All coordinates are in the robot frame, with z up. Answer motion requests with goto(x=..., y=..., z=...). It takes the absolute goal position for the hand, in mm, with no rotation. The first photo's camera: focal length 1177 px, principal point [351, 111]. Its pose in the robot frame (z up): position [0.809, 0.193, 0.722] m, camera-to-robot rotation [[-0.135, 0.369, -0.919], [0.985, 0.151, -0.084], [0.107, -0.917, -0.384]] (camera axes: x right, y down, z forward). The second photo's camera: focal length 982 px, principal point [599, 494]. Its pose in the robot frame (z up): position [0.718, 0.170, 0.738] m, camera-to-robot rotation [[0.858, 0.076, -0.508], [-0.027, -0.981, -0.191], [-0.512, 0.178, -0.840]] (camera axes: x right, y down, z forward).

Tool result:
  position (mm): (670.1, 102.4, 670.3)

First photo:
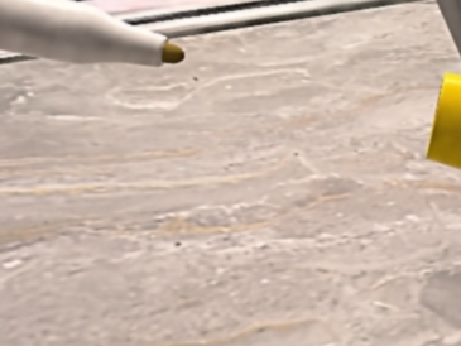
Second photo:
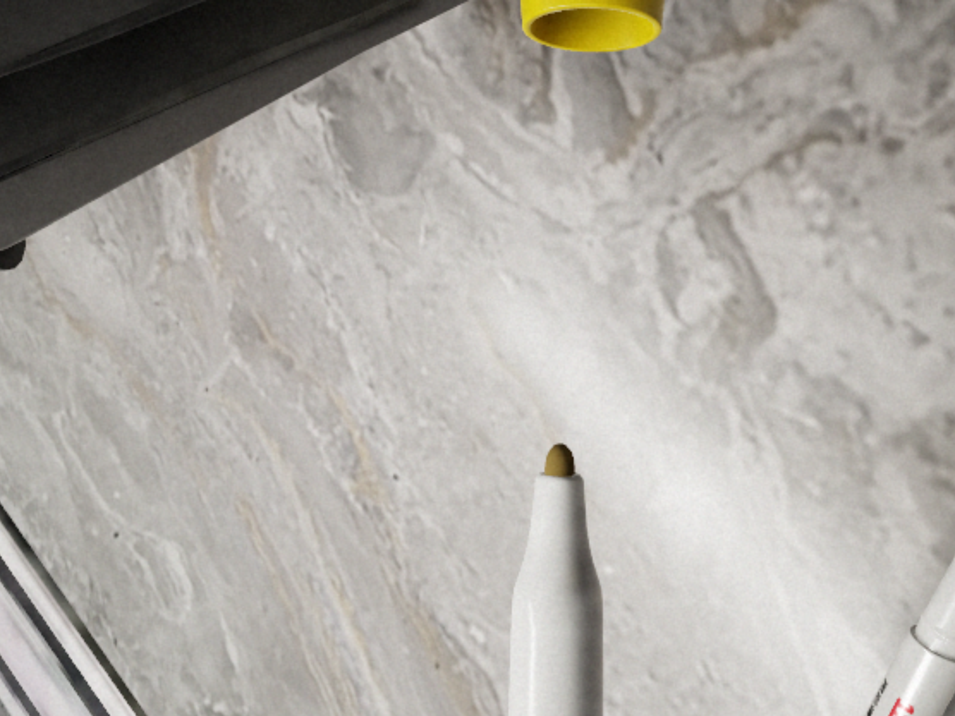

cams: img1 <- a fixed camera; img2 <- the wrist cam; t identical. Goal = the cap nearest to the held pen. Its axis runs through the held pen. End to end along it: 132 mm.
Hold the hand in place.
goto(x=670.1, y=102.4, z=670.3)
